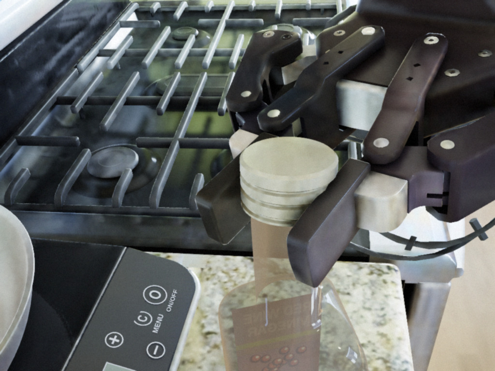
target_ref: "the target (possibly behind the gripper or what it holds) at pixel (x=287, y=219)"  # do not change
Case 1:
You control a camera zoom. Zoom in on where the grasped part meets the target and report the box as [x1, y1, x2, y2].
[190, 120, 360, 290]
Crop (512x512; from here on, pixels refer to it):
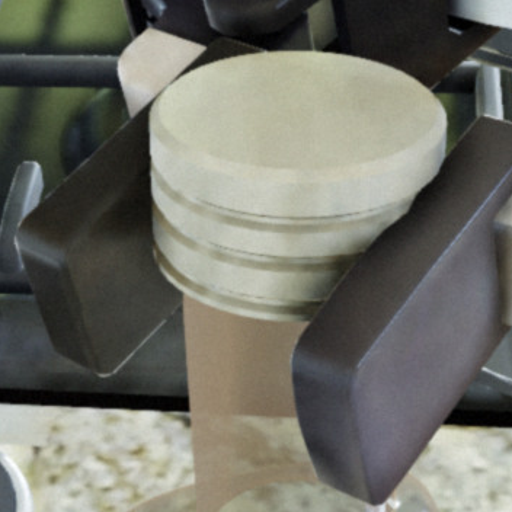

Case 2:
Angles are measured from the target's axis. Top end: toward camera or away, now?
away

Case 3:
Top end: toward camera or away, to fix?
toward
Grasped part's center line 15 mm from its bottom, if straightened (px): (293, 134)

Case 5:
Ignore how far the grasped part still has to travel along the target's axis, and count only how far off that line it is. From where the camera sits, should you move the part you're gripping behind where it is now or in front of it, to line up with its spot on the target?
In front

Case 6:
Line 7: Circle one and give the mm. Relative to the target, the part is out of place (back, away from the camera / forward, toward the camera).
Back, away from the camera, 0.7 mm
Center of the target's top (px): (293, 300)
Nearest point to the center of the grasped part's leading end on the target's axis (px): (293, 249)
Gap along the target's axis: 7.3 mm
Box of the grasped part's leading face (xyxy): [153, 180, 437, 323]
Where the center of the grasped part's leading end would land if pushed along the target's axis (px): (295, 295)

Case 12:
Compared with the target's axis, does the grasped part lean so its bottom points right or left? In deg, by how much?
Left, 1 deg

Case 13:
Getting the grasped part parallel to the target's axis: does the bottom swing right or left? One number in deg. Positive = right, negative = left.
1
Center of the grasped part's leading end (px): (294, 245)
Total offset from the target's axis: 0.7 mm
